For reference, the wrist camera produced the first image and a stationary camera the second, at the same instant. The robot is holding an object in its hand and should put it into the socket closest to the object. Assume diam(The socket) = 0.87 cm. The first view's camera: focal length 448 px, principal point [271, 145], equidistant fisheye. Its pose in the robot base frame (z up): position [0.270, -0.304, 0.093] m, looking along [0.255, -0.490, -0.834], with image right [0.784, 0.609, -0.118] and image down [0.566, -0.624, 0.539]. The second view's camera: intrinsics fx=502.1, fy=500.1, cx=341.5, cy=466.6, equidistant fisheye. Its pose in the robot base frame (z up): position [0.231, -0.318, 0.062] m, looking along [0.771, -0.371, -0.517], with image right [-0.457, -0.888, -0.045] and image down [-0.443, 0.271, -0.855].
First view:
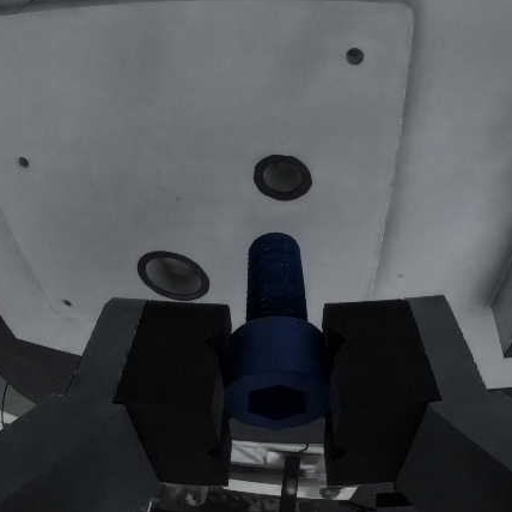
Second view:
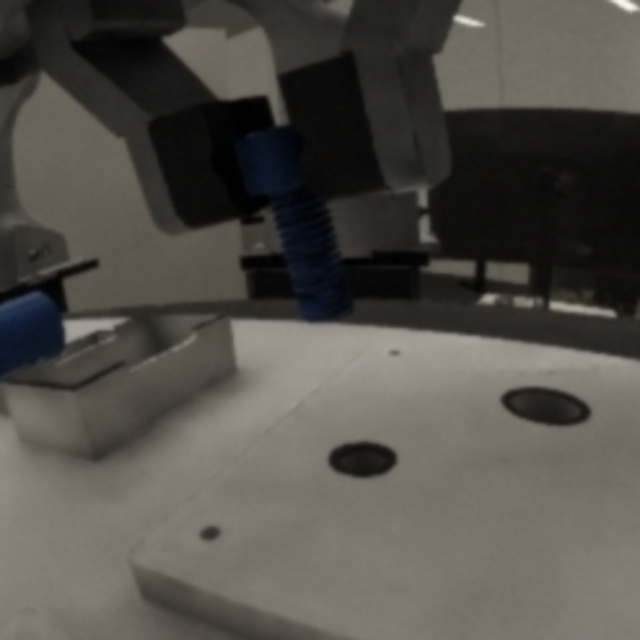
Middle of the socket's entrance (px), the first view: [282, 178]
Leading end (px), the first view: [274, 250]
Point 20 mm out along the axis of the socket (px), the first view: [271, 243]
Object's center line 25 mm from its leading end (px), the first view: [276, 377]
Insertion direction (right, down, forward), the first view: [0.12, -0.54, 0.83]
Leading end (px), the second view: [329, 314]
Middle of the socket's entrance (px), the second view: [362, 458]
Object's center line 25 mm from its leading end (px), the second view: [286, 153]
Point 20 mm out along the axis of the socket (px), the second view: [359, 355]
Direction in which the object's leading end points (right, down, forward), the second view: [0.22, 0.78, 0.58]
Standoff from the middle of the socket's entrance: 28.8 mm
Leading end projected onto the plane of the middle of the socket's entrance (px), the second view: [338, 476]
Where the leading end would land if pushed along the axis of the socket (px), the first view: [289, 151]
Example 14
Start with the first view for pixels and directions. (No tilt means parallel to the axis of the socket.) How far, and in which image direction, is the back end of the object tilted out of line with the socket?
6° to the right
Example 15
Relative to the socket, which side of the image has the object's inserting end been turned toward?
Left
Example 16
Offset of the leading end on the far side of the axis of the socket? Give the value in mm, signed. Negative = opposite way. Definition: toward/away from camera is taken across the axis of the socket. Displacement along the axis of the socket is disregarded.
-7.5
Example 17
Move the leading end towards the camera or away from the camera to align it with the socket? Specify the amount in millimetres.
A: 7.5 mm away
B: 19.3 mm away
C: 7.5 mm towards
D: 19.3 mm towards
A
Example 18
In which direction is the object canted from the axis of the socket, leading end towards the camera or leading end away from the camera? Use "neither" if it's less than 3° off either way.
Away
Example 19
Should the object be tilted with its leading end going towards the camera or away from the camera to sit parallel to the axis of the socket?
Towards
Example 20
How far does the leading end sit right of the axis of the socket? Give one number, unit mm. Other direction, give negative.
0.7
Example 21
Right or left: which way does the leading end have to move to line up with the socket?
Left
